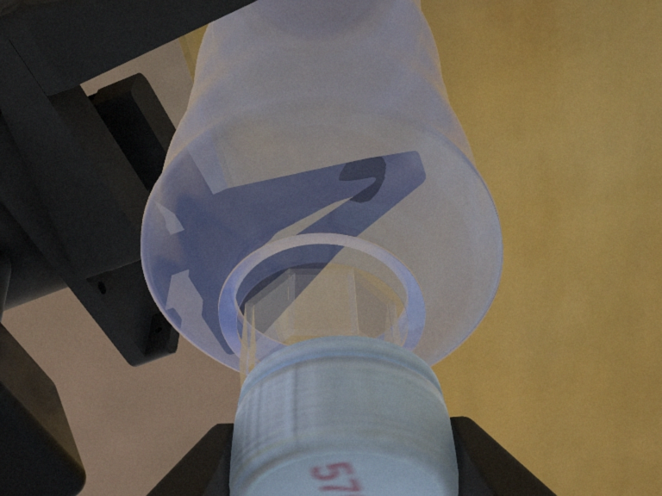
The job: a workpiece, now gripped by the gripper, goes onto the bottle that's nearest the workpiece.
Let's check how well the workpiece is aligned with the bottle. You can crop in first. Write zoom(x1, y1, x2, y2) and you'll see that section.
zoom(170, 166, 500, 496)
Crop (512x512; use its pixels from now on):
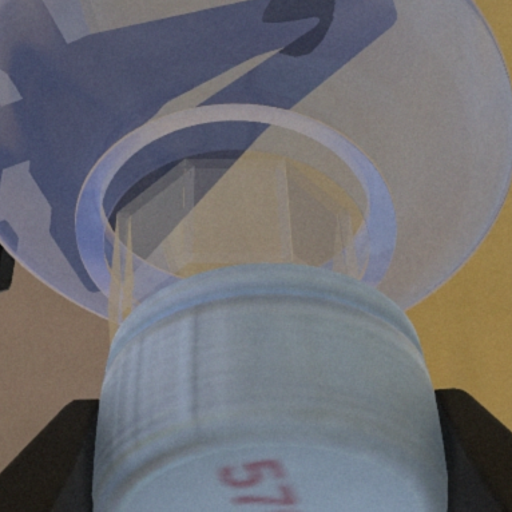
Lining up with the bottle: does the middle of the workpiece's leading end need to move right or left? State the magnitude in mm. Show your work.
Leading end at (264, 363), bottle at (235, 345)
Gap along the axis ≈ 1.9 mm
Pushed straight on, it lands at (264, 349)
Its miss has a component of 28.3 px right
Scale that way ≈ 9.65 px/mm
Offset = 28.3 / 9.65 = 2.9 mm
Final answer: 2.9 mm left
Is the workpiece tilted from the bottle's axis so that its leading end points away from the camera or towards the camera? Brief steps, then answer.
If it were straight, the workpiece would be seen about 48° from end-on
It's seen about 53° from end-on
Its rear end leans 53 - 48 = 5° away from the camera, so its leading end points towards the camera
Final answer: Towards
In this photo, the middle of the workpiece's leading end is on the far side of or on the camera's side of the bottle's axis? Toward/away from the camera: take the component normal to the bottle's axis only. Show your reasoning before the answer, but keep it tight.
Leading end at (264, 363), bottle at (235, 345)
Gap along the axis ≈ 1.9 mm
Pushed straight on, it lands at (264, 349)
Its miss has a component of 4.8 px away from the camera
Scale that way ≈ 6.7 px/mm
Offset = 4.8 / 6.7 = 0.7 mm
Final answer: Far side
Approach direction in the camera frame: [-0.02, -0.59, 0.81]
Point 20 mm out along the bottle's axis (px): (238, 510)
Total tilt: 6 degrees
